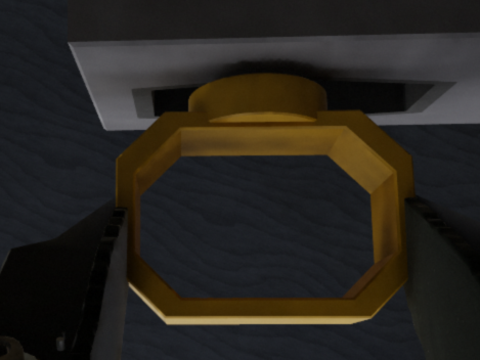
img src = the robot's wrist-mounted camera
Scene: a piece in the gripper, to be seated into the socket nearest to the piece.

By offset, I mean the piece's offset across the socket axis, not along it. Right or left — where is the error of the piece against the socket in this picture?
Left

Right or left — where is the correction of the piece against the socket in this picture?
Right

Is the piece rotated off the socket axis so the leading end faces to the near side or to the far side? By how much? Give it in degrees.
far side, 4 degrees

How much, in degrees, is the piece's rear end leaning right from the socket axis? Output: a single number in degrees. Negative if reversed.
0

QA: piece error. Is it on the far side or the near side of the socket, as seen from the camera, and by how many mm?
Near side, 14.3 mm

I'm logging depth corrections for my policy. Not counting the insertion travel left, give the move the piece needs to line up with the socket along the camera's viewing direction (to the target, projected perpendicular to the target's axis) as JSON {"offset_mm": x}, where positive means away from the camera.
{"offset_mm": 14.3}
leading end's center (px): (256,98)
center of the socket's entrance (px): (285,101)
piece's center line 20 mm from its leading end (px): (259,209)
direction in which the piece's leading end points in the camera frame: [0.00, -0.98, 0.20]
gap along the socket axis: 3.2 mm
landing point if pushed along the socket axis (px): (256,80)
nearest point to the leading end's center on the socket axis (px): (286,117)
